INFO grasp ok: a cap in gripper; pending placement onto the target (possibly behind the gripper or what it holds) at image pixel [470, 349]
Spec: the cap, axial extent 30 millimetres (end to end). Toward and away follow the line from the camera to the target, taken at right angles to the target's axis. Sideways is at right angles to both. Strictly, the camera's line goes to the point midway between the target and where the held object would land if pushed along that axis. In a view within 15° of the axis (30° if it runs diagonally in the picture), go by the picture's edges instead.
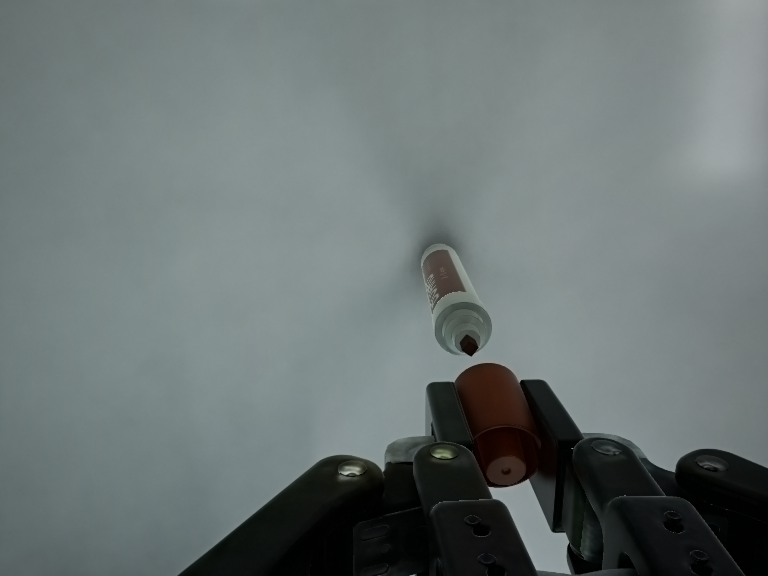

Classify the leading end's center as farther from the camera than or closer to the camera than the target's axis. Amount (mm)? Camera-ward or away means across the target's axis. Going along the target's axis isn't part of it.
8.3 mm farther

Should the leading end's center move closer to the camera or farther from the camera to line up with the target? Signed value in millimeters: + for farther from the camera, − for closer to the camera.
-8.3

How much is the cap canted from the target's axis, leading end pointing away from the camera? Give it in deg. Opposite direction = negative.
-11

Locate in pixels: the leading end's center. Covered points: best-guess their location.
[485, 390]

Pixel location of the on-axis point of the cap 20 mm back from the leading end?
[498, 440]

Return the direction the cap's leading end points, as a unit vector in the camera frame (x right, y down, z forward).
[-0.01, -0.46, 0.89]

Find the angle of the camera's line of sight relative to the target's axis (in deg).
22

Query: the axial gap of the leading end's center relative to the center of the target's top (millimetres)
10.5

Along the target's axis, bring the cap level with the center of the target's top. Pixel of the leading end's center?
[479, 374]
